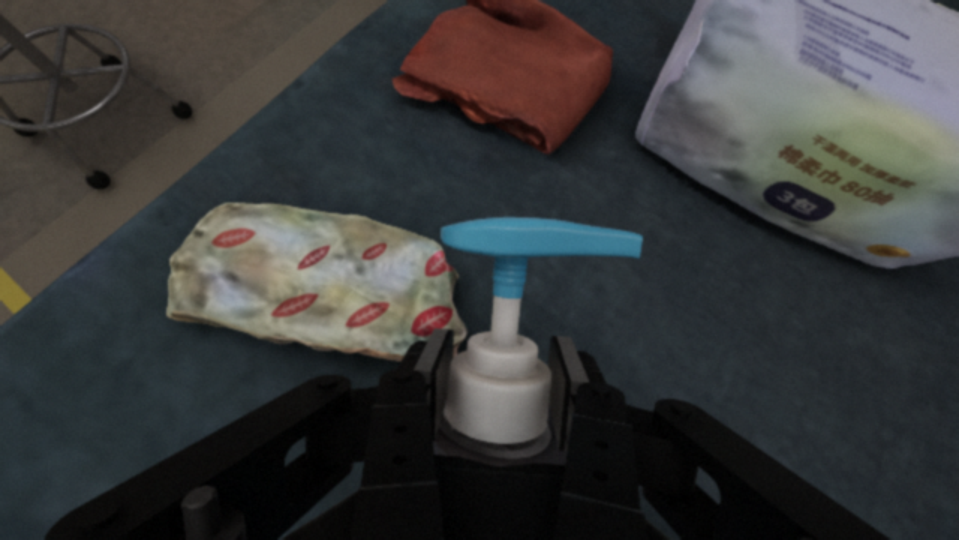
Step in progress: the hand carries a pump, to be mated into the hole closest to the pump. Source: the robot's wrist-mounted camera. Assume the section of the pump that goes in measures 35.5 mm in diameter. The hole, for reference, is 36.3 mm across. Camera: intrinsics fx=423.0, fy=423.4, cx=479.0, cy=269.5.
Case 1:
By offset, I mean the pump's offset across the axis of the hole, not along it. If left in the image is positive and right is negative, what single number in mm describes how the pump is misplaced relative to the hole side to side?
-1.1 mm

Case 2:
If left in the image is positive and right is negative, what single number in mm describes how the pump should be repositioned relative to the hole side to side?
+1.1 mm

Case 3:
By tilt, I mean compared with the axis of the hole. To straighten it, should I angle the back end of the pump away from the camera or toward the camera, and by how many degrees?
Toward the camera, 2 degrees

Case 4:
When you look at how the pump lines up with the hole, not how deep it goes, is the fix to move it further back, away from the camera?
Yes

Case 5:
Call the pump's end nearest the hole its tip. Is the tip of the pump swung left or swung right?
It's swung right.
